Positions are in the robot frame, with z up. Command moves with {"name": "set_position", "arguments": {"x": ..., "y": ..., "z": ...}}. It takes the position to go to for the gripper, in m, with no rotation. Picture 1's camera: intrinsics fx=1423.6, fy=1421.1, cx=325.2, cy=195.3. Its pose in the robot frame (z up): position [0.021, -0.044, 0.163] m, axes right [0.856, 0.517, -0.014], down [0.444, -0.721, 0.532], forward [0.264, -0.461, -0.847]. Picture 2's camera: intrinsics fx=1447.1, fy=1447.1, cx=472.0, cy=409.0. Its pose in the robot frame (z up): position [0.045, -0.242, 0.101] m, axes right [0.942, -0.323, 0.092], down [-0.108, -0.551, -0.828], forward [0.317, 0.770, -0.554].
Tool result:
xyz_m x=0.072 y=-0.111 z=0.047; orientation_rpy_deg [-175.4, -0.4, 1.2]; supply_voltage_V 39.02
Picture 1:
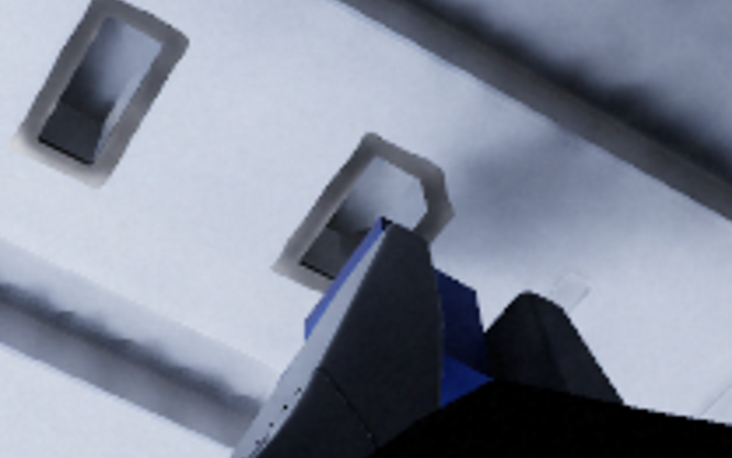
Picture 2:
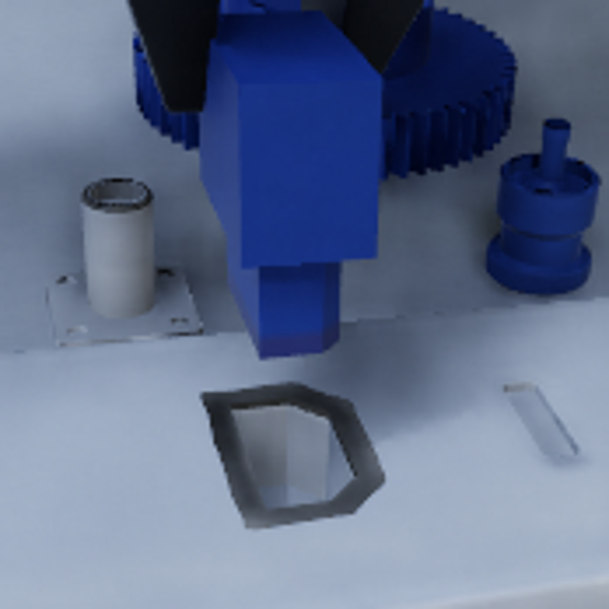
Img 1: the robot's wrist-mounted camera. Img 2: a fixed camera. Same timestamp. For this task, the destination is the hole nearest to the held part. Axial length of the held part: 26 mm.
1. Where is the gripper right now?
x=0.072 y=-0.111 z=0.047
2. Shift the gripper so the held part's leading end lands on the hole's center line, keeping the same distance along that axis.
{"name": "set_position", "arguments": {"x": 0.073, "y": -0.113, "z": 0.047}}
